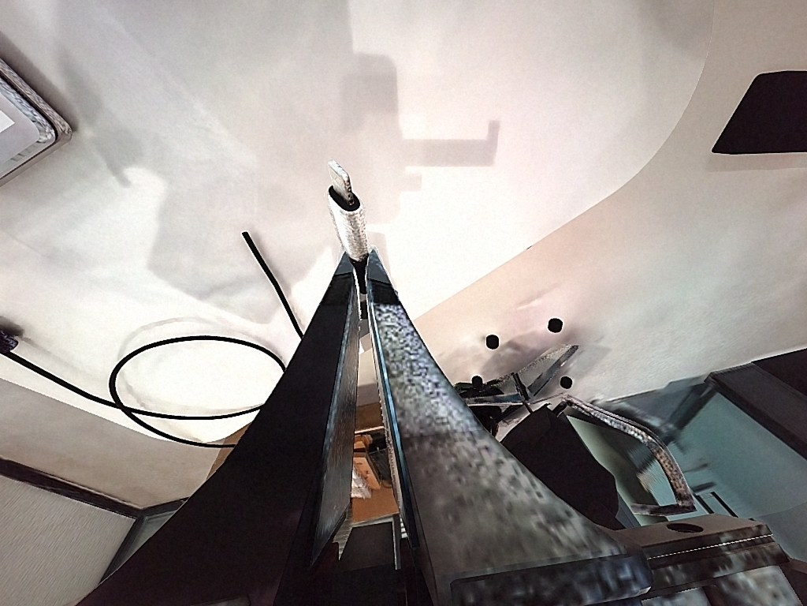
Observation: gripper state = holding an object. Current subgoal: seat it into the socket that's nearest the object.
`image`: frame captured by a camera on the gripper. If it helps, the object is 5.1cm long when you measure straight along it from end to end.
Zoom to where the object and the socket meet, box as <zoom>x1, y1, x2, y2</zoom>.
<zoom>300, 230, 440, 370</zoom>
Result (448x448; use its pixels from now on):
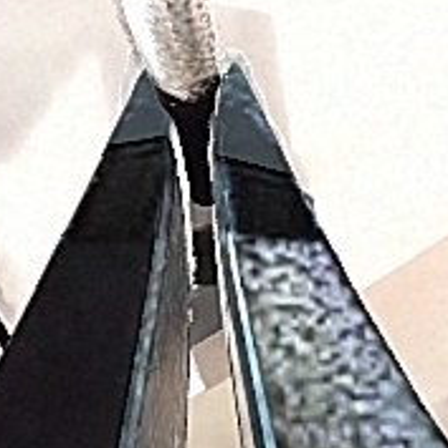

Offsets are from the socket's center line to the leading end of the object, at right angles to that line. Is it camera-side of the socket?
Yes.

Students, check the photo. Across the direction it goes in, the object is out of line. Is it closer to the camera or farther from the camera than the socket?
Closer

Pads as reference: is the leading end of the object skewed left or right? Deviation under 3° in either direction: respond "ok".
ok
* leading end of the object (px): (206, 191)
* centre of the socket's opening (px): (206, 253)
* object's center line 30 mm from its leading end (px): (169, 25)
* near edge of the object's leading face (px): (210, 207)
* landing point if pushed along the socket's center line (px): (225, 278)
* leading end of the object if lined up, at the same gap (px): (183, 161)
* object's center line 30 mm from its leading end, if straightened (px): (172, 27)
